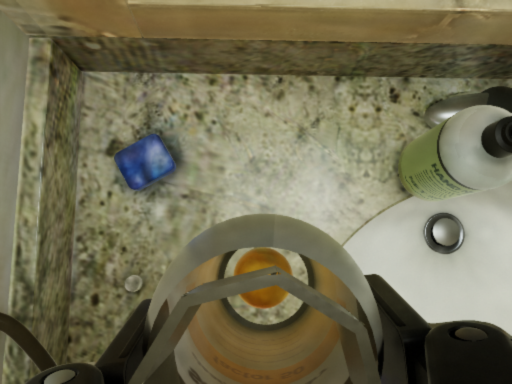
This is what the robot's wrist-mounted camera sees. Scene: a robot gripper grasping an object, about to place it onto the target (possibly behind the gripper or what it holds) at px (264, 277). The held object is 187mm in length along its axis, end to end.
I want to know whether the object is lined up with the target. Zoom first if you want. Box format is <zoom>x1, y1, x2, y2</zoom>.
<zoom>190, 200, 350, 360</zoom>
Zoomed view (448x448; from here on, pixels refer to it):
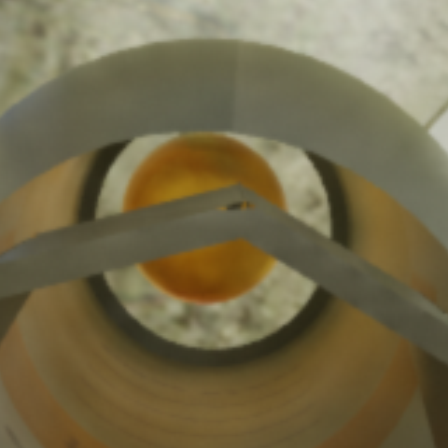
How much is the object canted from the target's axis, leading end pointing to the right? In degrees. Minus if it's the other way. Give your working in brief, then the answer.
Leading end at (212,227)
50 mm back along its center line: (211,253)
If it were straight, that would be at (229,251)
The difference has a component of 18.3 px to the left
At about 6.73 px/mm, that's 18.3 / 6.73 = 2.7 mm
Its back end leans asin(2.7 / 50) = 3° that way, so its leading end points to the right
Answer: 3
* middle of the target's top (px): (207,217)
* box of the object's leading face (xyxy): [78, 91, 348, 366]
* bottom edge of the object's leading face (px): (213,366)
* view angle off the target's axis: 4°
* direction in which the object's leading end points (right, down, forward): [0.03, 0.12, 0.99]
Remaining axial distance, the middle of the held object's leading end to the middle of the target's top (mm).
Unclear when looking along the axis: about 0 to 25 mm. A side view would settle it.
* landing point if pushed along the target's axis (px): (208,220)
